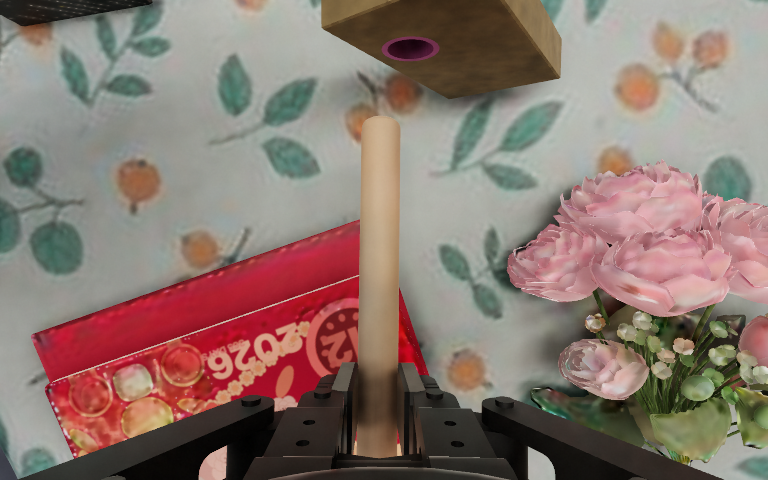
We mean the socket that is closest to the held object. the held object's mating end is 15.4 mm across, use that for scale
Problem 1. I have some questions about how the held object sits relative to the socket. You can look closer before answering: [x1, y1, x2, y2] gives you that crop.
[250, 0, 580, 330]
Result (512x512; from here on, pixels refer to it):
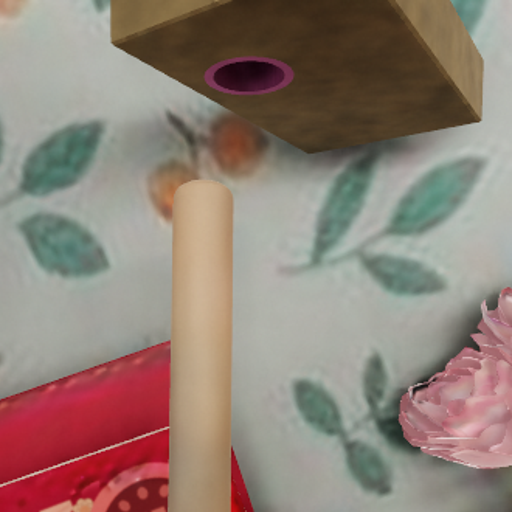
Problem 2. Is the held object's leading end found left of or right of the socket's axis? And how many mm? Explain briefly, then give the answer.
Leading end at [203, 183], socket at [248, 77]
Gap along the axis ≈ 30.7 mm
Pushed straight in, it lands at [204, 59]
Its miss has a component of 44.6 px left
Scale that way ≈ 3.84 px/mm
Offset = 44.6 / 3.84 = 11.6 mm
Answer: 11.6 mm left
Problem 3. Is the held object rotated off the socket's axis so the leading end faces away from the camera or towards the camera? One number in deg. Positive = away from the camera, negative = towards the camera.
+7
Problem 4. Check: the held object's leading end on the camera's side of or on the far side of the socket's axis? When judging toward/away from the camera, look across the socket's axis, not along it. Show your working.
Leading end at [203, 183], socket at [248, 77]
Gap along the axis ≈ 30.7 mm
Pushed straight in, it lands at [204, 59]
Its miss has a component of 18.1 px towards the camera
Scale that way ≈ 1.7 px/mm
Offset = 18.1 / 1.7 = 10.6 mm
Answer: Camera's side
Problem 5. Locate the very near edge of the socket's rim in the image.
[250, 60]
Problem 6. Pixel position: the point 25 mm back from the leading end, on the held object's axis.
[202, 280]
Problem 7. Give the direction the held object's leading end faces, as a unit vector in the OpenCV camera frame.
[0.01, -1.00, 0.06]
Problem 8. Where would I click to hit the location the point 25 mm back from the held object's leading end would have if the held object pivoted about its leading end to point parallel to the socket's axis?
[203, 282]
